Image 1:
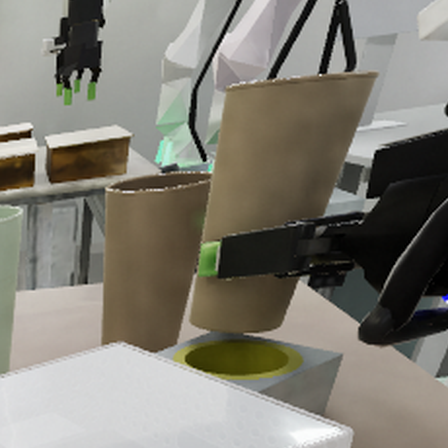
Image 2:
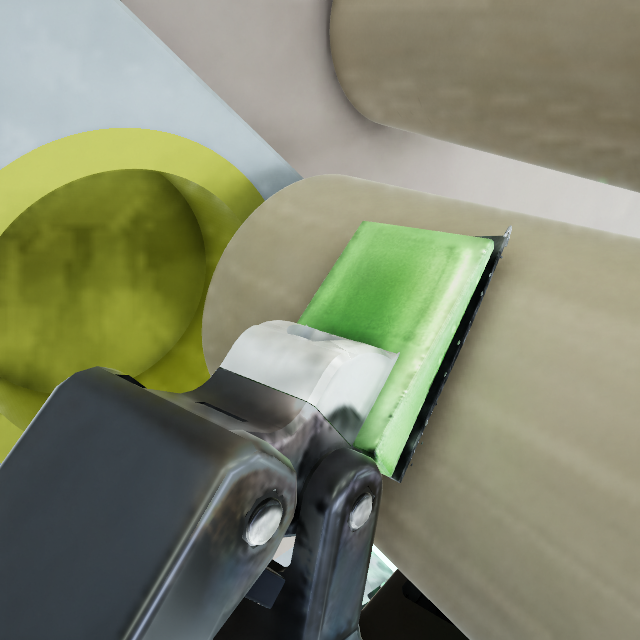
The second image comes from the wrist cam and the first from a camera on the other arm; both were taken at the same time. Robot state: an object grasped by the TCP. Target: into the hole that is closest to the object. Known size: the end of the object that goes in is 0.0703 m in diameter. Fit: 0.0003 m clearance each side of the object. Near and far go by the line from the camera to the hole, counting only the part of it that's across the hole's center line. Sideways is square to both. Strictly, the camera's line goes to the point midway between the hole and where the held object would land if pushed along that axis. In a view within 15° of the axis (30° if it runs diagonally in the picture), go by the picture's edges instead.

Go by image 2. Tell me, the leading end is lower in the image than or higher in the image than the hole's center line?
higher
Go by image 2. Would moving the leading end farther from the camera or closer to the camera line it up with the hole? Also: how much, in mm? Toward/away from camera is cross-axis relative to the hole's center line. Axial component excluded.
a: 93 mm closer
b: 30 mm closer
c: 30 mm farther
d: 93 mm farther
b
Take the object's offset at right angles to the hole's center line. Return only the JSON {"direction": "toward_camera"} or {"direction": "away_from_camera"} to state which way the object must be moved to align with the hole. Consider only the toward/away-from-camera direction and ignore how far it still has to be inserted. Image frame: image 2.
{"direction": "toward_camera"}
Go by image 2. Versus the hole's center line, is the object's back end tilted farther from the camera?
yes
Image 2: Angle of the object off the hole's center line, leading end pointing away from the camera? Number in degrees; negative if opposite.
-6.1
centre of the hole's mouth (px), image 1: [235, 358]
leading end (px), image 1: [233, 324]
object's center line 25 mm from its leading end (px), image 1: [242, 291]
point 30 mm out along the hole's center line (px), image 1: [244, 319]
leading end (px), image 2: [306, 299]
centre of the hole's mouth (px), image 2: [136, 319]
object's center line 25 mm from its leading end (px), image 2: [375, 336]
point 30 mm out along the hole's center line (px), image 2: [192, 368]
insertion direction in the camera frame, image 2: [-0.60, -0.34, 0.72]
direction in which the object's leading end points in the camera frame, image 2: [-0.67, -0.37, 0.64]
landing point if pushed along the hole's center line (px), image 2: [278, 284]
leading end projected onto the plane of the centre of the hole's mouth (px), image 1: [230, 340]
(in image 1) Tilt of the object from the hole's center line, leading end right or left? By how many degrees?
2.6 degrees left
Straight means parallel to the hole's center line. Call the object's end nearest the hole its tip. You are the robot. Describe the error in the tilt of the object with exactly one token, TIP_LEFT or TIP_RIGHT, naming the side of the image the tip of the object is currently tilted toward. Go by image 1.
TIP_LEFT
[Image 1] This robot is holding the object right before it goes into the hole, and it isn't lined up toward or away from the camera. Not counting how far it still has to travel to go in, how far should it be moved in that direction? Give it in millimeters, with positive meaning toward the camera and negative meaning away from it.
+40 mm
